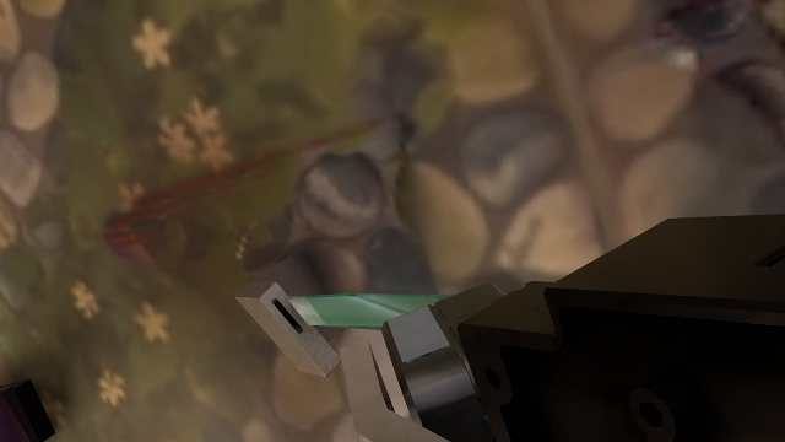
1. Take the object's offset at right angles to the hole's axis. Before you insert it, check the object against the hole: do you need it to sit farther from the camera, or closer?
Closer

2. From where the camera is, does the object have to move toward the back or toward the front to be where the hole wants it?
front

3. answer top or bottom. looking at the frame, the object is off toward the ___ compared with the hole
top

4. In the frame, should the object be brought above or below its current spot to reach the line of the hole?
Below

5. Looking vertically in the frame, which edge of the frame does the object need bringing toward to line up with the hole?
The bottom edge

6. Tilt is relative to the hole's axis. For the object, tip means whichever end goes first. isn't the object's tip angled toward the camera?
yes

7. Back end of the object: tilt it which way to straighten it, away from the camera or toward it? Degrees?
Toward the camera, 3°
